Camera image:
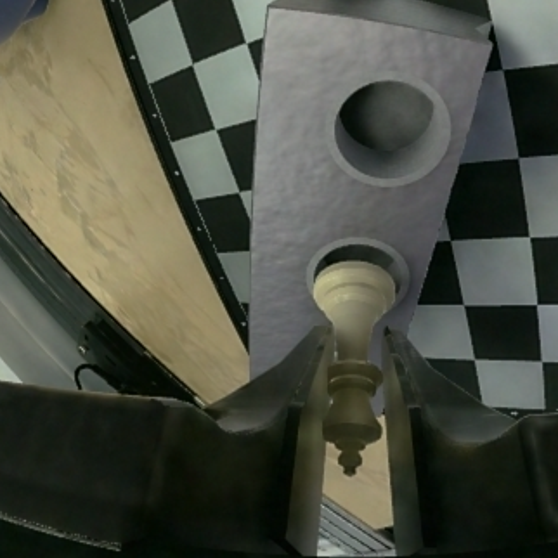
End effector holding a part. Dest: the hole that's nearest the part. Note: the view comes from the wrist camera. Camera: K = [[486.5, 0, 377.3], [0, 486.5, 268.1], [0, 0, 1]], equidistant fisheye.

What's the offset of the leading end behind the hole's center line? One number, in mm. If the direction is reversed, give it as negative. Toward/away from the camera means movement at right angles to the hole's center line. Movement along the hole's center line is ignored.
0.3
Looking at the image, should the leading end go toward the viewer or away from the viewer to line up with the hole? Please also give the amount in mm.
toward, 0.3 mm
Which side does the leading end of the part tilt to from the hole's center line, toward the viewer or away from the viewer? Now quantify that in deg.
toward, 10°
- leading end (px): [354, 287]
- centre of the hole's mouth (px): [357, 280]
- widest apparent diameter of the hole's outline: 88 px
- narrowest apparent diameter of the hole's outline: 68 px
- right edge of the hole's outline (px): [401, 281]
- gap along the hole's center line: 3.4 mm
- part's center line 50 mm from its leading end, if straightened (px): [349, 418]
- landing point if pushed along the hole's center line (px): [354, 280]
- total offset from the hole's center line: 1.0 mm
